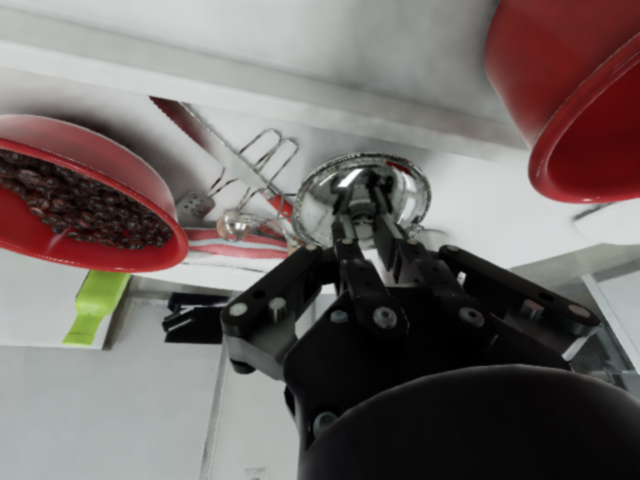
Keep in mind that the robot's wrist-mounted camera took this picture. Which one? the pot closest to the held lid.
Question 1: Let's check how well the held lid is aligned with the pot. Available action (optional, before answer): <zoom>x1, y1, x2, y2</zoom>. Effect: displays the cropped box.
<zoom>180, 0, 540, 360</zoom>
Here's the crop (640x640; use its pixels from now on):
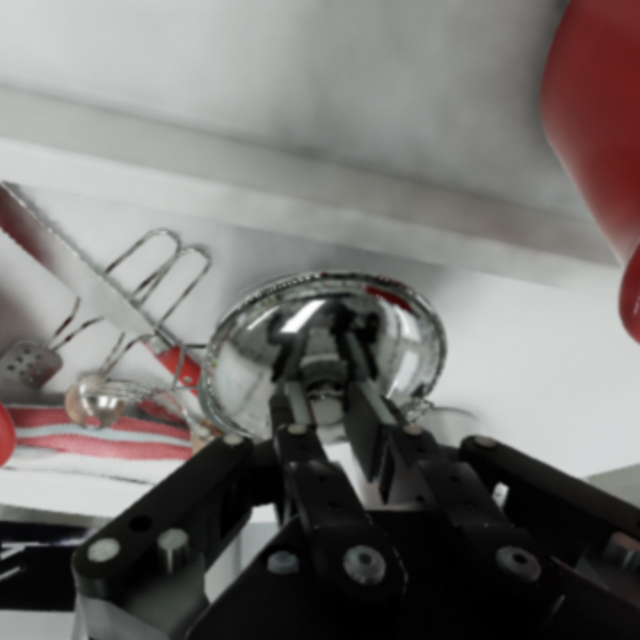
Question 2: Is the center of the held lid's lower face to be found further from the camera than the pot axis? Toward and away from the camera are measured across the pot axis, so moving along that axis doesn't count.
No
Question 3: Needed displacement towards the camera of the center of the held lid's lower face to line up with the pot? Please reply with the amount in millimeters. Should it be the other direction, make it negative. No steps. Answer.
-28.9
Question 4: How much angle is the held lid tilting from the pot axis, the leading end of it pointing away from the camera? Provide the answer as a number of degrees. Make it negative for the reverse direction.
+7.2
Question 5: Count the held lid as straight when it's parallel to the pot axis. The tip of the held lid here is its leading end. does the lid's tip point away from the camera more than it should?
yes
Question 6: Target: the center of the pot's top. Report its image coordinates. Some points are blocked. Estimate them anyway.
[303, 399]
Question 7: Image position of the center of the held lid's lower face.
[320, 374]
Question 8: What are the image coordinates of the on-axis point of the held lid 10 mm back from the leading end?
[323, 392]
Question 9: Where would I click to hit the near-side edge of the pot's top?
[294, 324]
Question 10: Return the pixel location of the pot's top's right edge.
[415, 387]
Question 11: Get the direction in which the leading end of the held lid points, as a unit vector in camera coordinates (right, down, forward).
[0.00, -0.79, 0.62]
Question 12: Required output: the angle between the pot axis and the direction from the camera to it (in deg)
56.0
